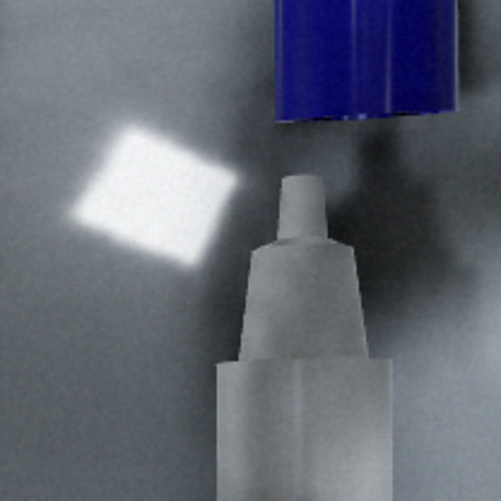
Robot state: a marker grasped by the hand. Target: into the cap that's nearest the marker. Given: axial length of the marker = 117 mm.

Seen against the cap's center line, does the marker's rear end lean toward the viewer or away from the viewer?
toward
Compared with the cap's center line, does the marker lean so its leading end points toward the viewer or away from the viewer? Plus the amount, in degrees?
9° away
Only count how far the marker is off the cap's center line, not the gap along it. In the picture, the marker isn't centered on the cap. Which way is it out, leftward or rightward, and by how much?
Leftward, 6.4 mm
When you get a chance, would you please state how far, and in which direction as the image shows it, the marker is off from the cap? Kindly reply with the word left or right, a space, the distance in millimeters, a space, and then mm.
left 6.4 mm
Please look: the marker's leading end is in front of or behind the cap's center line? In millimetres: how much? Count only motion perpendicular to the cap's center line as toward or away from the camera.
Can't tell exactly from this view: somewhere between 29.0 mm in front and 0.0 mm. I'd look again from closer, or from another side.
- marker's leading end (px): [302, 178]
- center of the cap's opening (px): [365, 116]
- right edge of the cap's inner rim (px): [441, 111]
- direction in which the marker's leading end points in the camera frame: [-0.01, -1.00, -0.06]
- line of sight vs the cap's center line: 88°
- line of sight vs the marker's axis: 81°
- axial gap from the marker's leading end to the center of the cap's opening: 5.8 mm
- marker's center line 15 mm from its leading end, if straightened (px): [304, 328]
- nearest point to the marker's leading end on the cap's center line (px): [366, 174]
